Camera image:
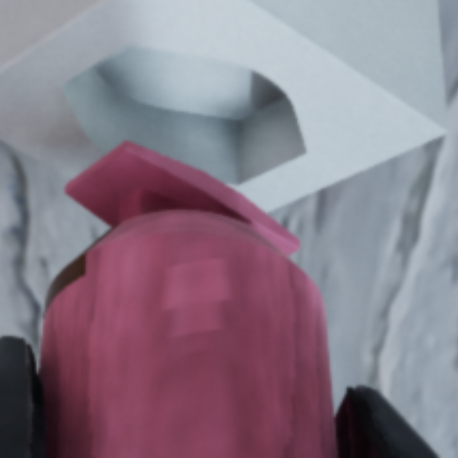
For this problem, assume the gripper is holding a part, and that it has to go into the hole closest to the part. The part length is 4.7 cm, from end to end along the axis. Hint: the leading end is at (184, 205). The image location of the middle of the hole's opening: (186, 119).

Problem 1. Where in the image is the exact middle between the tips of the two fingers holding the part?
(176, 409)
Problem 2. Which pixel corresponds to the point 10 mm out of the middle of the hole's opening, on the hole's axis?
(181, 184)
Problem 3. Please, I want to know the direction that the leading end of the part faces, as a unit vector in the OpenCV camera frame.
[0.07, -0.71, 0.71]
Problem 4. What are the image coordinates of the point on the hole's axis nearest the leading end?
(180, 206)
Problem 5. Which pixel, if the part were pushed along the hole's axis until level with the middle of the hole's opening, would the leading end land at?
(189, 119)
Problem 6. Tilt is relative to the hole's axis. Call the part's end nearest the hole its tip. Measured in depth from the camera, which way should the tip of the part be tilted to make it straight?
Toward the camera
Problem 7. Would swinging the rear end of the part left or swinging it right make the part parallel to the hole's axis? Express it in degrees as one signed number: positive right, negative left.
-2.6
